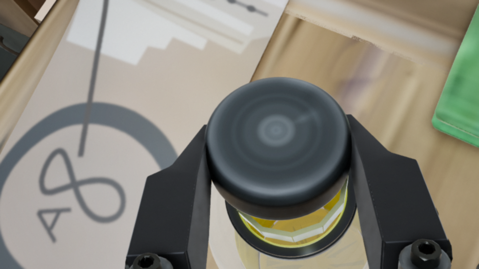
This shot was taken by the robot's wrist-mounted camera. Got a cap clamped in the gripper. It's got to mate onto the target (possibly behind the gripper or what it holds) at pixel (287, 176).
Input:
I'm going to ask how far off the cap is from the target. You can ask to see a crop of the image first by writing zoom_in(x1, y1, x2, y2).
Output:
zoom_in(180, 29, 420, 269)
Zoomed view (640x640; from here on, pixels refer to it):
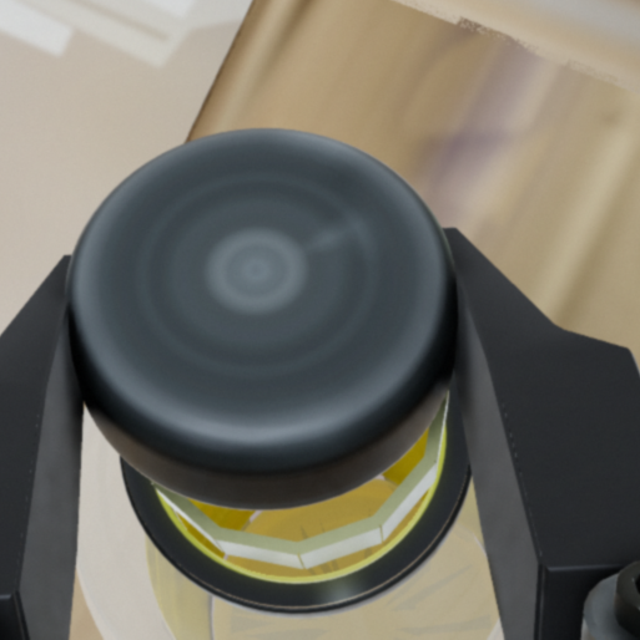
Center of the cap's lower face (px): [262, 335]
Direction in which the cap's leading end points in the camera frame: [0.11, 0.52, 0.85]
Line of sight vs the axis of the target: 16°
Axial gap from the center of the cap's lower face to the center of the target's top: 5.3 mm
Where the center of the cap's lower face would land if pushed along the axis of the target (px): [267, 350]
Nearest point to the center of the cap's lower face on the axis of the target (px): [283, 380]
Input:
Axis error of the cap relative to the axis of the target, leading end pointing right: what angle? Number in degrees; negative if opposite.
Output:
-6
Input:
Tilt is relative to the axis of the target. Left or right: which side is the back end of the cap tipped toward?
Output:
Right
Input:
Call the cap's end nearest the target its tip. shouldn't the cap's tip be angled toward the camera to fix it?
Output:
no
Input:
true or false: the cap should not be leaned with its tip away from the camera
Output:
false
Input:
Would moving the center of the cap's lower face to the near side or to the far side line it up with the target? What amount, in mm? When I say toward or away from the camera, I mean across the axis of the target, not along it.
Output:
Near side, 5.5 mm
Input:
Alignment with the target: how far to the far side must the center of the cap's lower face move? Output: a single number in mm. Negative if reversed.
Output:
-5.5
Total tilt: 12°
